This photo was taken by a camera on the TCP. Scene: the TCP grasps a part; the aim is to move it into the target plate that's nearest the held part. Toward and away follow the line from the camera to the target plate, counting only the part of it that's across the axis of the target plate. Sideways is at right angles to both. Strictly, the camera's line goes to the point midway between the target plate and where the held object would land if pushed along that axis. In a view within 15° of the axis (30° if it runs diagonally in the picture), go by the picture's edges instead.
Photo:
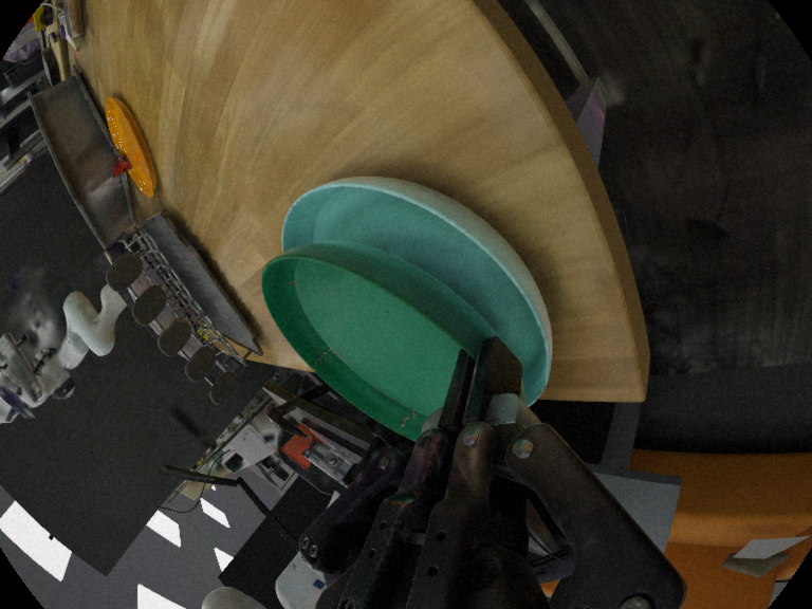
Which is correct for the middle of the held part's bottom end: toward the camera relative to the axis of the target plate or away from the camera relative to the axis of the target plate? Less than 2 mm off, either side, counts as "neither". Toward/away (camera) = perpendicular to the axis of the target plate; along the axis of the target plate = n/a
away
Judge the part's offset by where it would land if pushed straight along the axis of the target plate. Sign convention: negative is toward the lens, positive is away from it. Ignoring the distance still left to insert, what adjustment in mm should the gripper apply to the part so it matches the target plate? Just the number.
-17
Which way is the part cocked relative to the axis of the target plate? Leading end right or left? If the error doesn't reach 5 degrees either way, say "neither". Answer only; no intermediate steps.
neither
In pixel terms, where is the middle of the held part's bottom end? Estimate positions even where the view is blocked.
(395, 351)
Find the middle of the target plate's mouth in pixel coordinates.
(394, 327)
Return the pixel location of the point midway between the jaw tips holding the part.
(491, 357)
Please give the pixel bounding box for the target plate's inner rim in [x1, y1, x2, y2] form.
[283, 187, 544, 417]
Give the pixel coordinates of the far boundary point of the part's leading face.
(369, 381)
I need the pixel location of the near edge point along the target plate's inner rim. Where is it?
(461, 231)
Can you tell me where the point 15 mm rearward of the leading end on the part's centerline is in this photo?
(382, 369)
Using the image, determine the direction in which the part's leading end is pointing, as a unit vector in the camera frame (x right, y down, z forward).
[0.52, -0.67, 0.53]
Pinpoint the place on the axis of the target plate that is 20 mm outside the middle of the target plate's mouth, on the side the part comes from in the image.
(375, 352)
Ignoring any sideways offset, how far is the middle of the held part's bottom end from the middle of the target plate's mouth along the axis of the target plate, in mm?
4 mm
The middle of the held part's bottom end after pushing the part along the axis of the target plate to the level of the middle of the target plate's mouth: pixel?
(399, 346)
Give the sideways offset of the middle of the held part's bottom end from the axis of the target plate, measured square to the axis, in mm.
19
